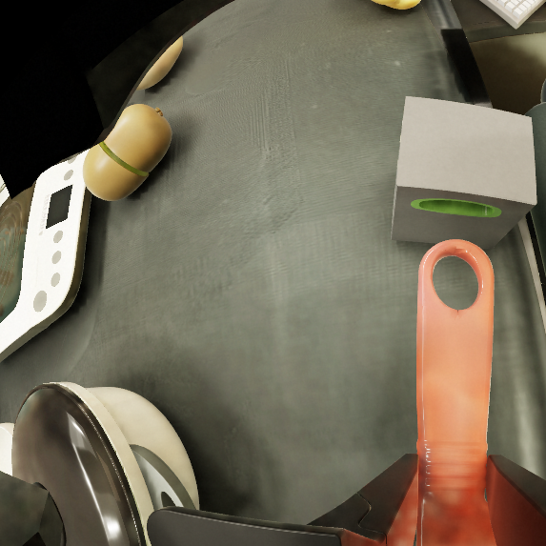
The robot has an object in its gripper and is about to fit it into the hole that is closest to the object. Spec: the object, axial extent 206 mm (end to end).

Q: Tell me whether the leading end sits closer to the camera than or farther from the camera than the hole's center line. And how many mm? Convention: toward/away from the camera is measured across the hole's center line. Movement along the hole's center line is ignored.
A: 4 mm closer
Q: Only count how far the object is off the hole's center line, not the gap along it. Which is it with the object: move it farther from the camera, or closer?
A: Move it farther from the camera, 4 mm.
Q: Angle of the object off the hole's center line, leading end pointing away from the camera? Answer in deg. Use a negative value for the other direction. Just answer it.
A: +4.1
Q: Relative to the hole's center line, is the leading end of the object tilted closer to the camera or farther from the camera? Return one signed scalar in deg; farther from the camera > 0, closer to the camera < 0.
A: +4.1
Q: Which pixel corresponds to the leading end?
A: (456, 241)
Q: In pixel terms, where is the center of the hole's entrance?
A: (457, 207)
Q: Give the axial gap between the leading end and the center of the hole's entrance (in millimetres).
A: 15
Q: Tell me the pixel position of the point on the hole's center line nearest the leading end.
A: (455, 245)
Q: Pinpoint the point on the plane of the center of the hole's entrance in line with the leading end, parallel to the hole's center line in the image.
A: (458, 202)
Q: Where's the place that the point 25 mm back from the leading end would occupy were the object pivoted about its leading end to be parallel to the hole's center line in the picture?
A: (453, 315)
